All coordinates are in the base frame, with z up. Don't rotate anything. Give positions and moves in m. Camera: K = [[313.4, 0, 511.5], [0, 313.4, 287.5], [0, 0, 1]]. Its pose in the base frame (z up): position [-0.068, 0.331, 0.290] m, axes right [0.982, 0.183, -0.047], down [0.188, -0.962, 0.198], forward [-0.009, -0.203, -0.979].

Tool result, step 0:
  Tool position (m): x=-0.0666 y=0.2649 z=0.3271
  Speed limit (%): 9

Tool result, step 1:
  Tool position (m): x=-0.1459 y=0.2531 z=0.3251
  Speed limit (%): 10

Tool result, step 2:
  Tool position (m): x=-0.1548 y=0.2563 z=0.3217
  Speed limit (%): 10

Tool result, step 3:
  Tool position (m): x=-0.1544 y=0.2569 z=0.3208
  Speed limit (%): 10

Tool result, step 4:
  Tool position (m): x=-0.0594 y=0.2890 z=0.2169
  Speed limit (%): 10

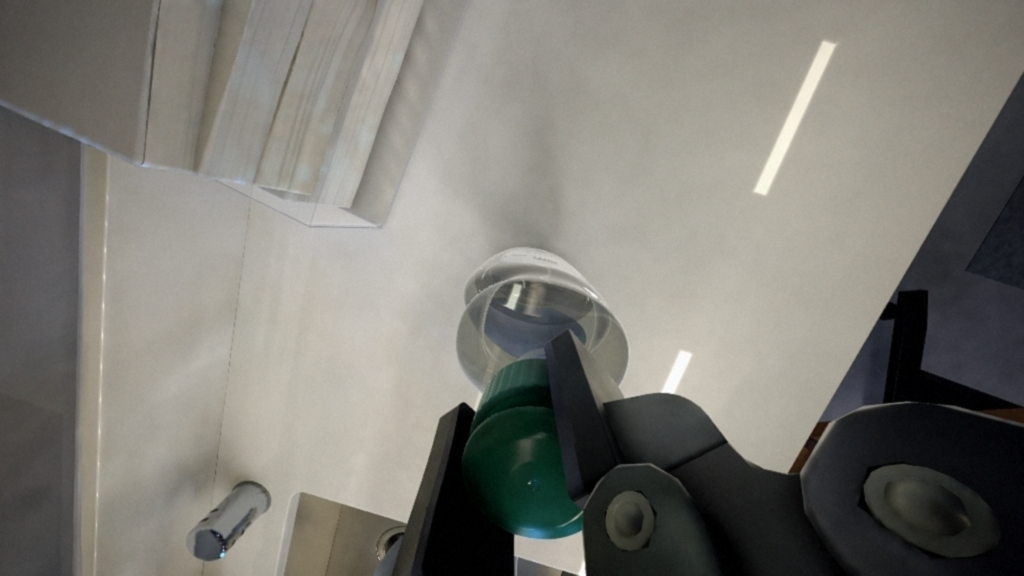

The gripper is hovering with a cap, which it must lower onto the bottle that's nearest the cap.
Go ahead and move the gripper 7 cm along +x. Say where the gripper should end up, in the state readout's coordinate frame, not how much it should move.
x=0.0106 y=0.2890 z=0.2169

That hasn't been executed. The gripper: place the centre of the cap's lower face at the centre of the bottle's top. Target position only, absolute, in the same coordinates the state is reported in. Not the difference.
x=-0.0565 y=0.2880 z=0.1995

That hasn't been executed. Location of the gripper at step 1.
x=-0.1459 y=0.2531 z=0.3251
